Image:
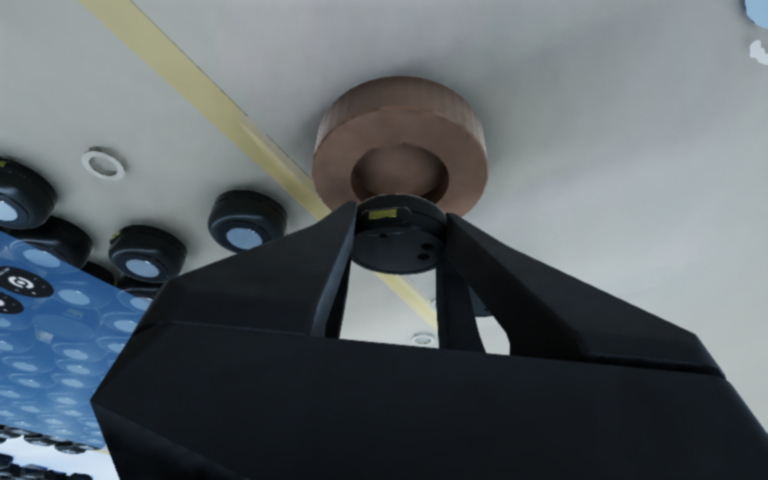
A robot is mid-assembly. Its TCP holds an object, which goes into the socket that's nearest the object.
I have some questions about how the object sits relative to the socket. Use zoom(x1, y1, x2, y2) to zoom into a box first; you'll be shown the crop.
zoom(320, 100, 510, 290)
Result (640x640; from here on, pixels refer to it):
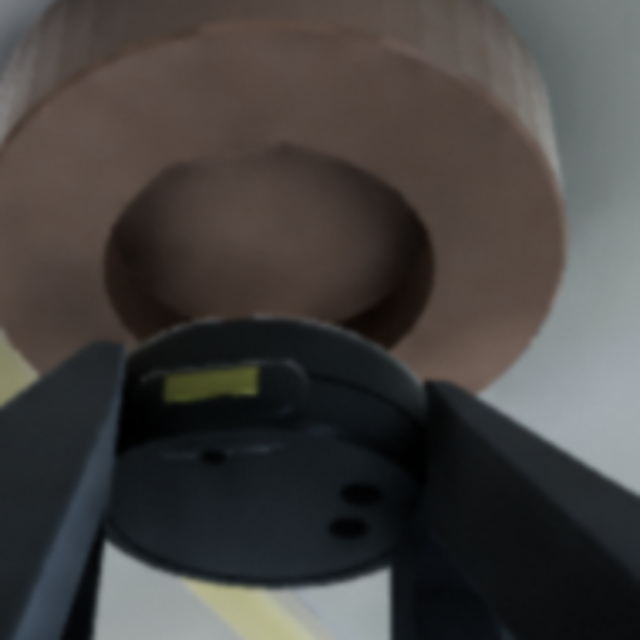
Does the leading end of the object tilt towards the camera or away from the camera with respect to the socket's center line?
towards
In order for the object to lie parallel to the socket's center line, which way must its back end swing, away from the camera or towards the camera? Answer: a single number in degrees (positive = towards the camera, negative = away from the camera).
9.3
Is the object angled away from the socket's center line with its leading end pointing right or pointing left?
right
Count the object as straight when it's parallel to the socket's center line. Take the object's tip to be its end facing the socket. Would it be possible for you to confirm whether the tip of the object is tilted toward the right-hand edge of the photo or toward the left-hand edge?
It is tilted toward the right-hand edge.
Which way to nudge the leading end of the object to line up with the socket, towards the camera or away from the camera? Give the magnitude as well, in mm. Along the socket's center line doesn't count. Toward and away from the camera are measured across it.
away, 2 mm
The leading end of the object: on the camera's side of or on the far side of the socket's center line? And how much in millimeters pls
camera's side, 2 mm
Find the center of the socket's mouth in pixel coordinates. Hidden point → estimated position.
(267, 275)
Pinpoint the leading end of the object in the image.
(264, 387)
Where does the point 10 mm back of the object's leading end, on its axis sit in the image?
(259, 488)
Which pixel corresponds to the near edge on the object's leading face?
(265, 299)
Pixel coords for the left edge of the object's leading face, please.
(116, 381)
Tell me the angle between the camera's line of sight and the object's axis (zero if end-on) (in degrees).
57.8°
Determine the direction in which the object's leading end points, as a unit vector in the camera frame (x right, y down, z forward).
[0.06, -0.87, 0.48]
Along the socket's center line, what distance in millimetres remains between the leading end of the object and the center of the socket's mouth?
16 mm
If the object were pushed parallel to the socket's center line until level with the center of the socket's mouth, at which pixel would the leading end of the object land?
(266, 258)
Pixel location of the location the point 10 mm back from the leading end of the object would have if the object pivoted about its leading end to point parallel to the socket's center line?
(263, 477)
